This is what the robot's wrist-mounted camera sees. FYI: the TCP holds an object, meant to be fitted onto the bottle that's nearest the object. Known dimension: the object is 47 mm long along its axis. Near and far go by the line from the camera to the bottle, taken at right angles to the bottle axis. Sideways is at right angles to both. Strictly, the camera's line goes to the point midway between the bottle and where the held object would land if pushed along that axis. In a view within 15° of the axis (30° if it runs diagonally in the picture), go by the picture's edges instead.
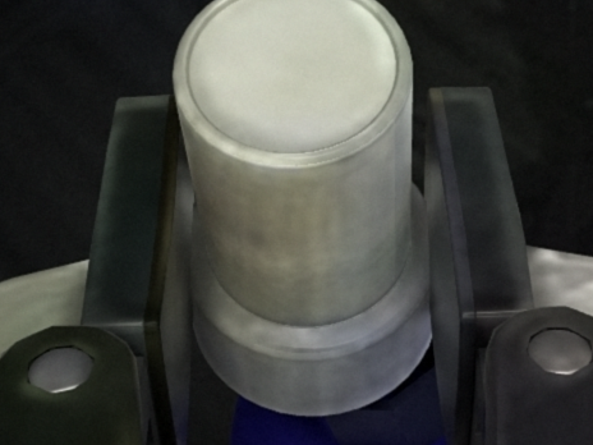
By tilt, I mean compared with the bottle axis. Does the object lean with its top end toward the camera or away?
toward

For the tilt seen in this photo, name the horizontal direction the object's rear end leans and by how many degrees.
Right, 10°

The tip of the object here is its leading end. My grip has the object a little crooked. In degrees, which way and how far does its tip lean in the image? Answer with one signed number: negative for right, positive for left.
10°

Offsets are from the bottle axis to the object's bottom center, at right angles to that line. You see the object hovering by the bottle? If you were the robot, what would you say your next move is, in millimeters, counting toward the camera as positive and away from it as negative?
+3 mm

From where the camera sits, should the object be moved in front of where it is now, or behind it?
in front

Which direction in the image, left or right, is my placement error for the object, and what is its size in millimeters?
Left, 5 mm

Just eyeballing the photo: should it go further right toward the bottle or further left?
It should go further right.
